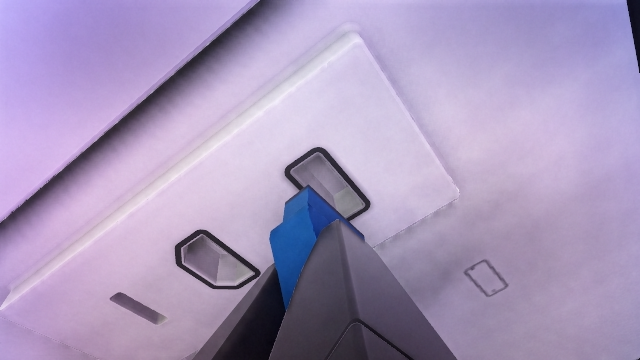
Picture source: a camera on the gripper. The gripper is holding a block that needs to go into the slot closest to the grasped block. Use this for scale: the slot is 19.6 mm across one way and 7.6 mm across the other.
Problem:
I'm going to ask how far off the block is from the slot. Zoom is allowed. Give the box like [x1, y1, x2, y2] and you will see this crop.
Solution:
[230, 110, 370, 250]
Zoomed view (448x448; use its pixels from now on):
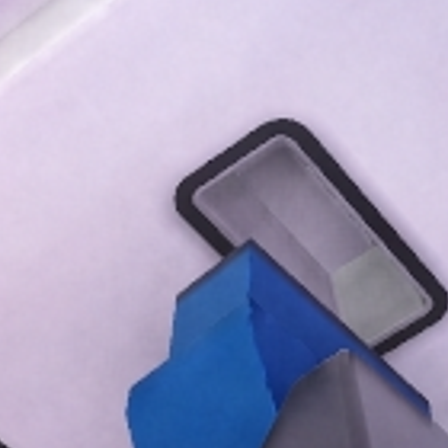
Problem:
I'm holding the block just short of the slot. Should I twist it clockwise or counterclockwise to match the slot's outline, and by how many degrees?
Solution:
Clockwise, 6 degrees.
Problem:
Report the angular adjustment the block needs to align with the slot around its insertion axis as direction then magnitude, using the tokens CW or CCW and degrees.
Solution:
CW 6
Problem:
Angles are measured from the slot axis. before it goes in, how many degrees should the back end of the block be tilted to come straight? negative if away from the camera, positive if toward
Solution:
-4°
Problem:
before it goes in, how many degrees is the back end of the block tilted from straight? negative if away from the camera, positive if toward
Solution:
+4°
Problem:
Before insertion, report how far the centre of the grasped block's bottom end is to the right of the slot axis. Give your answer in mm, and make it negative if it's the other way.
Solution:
-2.3
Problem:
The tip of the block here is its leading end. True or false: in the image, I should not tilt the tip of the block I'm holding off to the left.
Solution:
False
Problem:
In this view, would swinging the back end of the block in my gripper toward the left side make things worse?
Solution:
Yes
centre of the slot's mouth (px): (318, 254)
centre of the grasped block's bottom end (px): (306, 350)
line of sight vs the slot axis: 37°
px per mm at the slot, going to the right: 13.5
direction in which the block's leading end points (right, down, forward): [0.00, -0.53, 0.85]
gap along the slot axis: 10.0 mm
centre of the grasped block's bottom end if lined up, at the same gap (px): (339, 341)
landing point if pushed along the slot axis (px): (288, 262)
